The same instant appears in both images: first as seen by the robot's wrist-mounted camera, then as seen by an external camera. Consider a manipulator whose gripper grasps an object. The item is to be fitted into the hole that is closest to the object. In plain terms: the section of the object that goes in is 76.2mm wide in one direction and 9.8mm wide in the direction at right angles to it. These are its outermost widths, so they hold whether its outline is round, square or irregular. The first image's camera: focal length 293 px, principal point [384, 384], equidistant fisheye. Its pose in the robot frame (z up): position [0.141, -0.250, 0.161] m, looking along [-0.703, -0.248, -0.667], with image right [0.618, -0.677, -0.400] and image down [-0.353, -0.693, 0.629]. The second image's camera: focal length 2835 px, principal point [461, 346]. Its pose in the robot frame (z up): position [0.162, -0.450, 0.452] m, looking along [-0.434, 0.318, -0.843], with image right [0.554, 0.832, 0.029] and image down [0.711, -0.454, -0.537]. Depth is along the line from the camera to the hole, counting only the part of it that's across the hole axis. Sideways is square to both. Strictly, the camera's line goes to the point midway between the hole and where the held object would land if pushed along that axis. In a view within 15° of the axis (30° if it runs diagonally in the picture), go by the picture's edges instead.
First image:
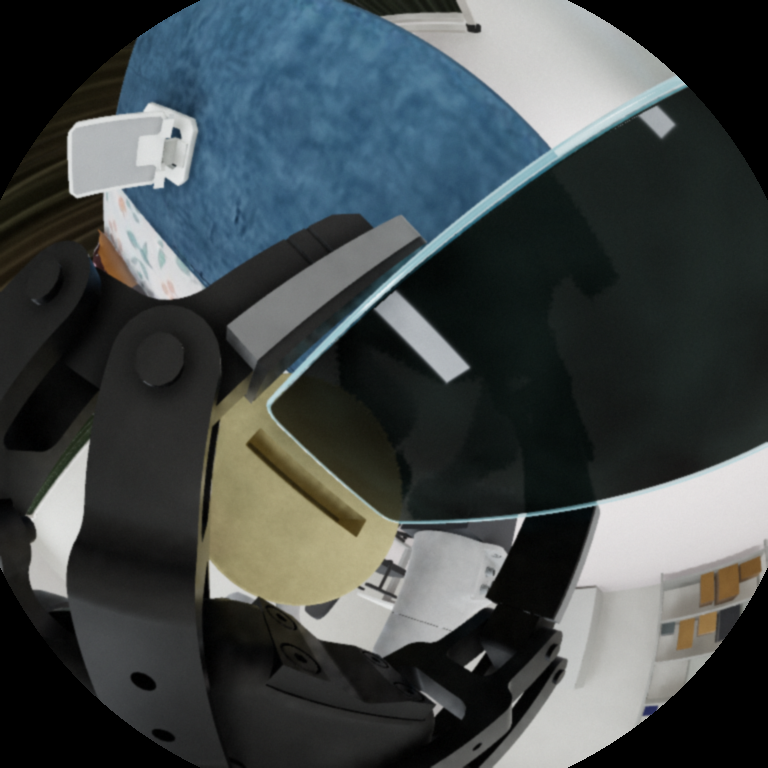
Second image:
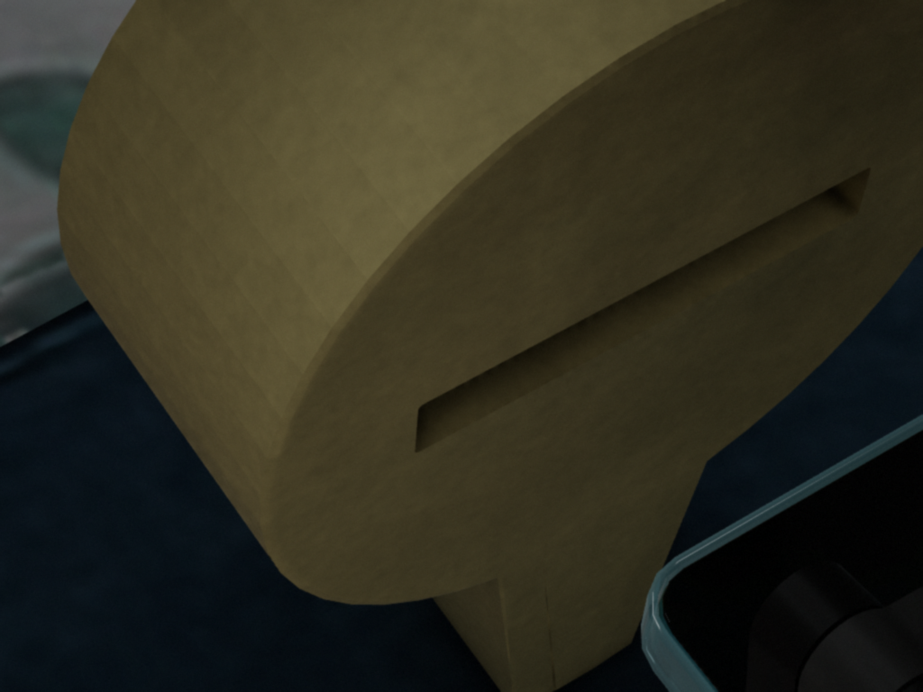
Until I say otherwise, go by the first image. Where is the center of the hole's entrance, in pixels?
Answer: [309, 487]
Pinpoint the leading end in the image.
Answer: [334, 464]
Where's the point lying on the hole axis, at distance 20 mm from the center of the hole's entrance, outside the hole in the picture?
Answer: [327, 484]
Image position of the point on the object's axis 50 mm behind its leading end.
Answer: [417, 440]
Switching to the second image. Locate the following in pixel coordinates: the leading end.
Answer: [838, 476]
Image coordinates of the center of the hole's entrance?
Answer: [648, 307]
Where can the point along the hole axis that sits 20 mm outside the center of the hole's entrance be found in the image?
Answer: [731, 408]
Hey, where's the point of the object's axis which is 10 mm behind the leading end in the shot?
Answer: [883, 529]
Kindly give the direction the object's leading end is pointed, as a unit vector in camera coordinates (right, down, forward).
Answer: [-0.56, -0.70, 0.45]
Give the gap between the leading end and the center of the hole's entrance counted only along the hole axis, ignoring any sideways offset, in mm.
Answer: 35.4 mm
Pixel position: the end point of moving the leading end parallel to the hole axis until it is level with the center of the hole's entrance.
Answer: [688, 297]
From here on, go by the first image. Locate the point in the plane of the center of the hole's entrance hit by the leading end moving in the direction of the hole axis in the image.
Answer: [302, 472]
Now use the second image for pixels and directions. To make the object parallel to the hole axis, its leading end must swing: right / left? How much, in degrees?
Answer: right, 1°
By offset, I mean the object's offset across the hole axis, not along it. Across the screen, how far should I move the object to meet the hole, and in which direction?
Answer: 5.3 mm to the left
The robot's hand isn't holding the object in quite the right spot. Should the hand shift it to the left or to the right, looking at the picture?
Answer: It should shift it to the left.
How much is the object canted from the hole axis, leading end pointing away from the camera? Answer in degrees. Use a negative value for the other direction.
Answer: +1
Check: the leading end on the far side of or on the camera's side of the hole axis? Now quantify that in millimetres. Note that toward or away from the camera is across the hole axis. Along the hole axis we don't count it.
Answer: far side, 6.6 mm
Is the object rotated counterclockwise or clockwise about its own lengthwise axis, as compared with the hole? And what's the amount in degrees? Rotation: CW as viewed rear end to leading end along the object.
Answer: clockwise, 1°
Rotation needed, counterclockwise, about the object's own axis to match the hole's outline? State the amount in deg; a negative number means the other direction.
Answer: +1
